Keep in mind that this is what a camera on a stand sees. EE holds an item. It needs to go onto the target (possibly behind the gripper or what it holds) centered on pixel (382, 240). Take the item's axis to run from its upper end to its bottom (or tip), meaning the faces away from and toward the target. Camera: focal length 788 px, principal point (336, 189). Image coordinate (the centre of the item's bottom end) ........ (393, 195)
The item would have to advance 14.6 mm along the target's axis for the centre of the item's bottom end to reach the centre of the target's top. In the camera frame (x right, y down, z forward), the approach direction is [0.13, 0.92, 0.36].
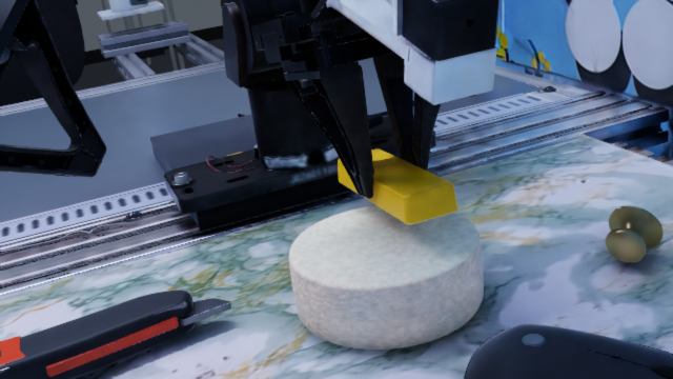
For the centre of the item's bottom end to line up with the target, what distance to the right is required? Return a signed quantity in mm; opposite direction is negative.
-8.6
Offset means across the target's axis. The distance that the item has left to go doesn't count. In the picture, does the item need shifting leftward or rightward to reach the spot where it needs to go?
It needs shifting leftward.
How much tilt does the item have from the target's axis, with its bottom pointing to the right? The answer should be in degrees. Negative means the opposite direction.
+1
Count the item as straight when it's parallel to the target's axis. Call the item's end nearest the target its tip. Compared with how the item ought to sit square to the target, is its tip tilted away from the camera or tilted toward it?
Toward it
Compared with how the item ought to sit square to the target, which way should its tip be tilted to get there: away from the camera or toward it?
Away from the camera
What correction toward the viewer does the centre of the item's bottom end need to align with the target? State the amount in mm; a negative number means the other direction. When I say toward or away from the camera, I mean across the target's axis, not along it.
+24.6
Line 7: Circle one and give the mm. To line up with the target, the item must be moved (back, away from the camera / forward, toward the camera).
Forward, toward the camera, 24.6 mm
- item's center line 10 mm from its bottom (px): (391, 178)
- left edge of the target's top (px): (288, 250)
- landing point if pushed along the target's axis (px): (396, 219)
